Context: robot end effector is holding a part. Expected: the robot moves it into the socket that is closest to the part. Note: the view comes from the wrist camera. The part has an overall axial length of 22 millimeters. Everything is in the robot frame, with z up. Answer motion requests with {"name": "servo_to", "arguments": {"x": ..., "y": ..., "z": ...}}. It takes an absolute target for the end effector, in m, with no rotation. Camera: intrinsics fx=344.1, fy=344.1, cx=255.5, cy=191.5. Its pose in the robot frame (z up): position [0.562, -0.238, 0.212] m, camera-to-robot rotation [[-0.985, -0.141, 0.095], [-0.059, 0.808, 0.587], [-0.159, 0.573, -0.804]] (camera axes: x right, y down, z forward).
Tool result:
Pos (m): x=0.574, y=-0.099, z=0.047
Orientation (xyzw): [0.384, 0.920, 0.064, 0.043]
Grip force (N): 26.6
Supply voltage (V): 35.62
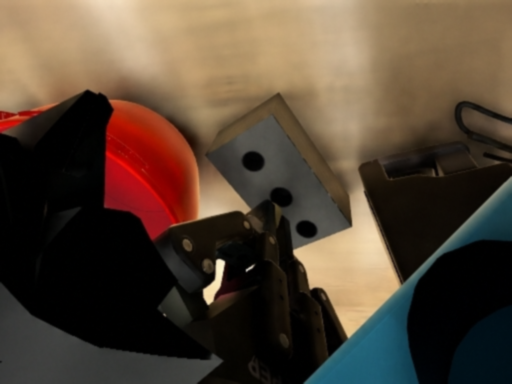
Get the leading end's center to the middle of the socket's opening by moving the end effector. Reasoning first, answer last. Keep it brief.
Now at x=0.574, y=-0.099, z=0.047
Move by x=-0.005, y=-0.006, z=-0.006
x: 0.574 - 0.005 = 0.569
y: -0.099 - 0.006 = -0.105
z: 0.047 - 0.006 = 0.041
Answer: {"name": "servo_to", "arguments": {"x": 0.569, "y": -0.105, "z": 0.041}}
